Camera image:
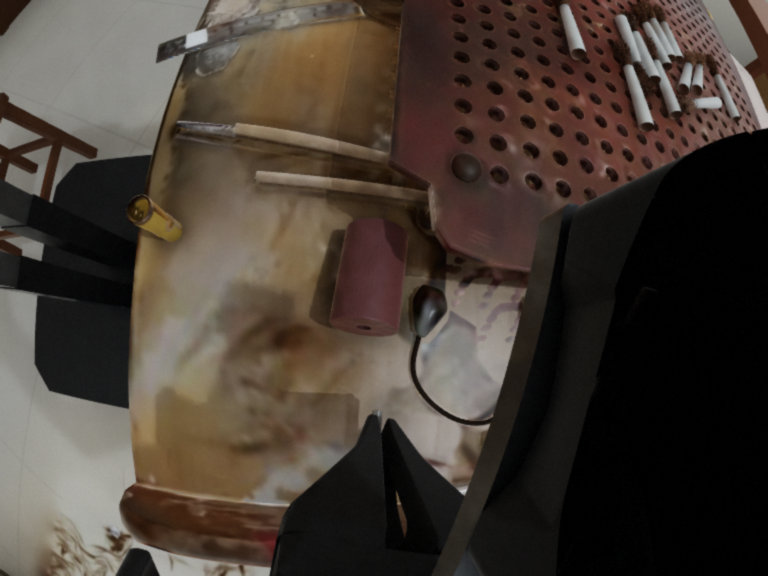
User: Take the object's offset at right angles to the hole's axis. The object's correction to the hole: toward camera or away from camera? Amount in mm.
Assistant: Toward camera, 7.2 mm.
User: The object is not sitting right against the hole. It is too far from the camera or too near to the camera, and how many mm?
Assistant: Too far from the camera, by 7.2 mm.
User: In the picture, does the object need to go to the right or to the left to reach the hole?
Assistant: It needs to go to the left.
